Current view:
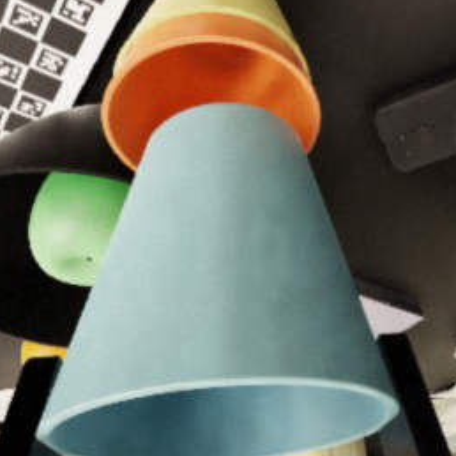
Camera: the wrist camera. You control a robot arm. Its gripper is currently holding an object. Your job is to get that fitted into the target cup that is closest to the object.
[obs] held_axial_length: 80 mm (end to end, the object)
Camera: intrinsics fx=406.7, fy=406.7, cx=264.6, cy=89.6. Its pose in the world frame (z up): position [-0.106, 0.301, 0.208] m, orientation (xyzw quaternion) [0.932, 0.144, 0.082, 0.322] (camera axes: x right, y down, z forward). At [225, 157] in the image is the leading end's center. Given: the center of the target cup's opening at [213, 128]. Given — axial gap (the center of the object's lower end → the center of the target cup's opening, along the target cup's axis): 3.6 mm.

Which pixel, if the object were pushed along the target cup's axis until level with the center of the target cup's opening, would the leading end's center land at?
[226, 150]

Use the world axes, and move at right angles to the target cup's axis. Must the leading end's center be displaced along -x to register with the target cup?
yes

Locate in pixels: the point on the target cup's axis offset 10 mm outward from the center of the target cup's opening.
[212, 149]

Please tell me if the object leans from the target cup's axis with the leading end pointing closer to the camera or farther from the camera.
closer

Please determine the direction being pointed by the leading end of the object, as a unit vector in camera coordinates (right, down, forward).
[-0.07, -0.65, 0.76]

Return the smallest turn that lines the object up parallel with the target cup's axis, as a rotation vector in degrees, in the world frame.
[-1, -1, 0]

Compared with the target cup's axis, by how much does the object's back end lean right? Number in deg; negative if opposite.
0.8

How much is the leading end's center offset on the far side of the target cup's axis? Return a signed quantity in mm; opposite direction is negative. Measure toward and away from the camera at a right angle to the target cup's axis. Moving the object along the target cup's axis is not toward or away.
11

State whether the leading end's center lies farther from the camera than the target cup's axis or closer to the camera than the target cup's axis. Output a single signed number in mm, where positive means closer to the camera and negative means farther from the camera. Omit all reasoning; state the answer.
-11

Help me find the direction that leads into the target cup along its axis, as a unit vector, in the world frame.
[0.00, 0.00, -1.00]

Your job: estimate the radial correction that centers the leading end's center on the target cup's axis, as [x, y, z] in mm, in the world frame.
[-7.2, 9.7, 0.0]

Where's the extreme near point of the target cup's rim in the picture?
[215, 42]

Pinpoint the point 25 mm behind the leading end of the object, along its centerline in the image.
[225, 216]

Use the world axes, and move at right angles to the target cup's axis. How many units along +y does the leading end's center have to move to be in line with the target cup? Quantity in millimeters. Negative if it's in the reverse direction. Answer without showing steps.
10
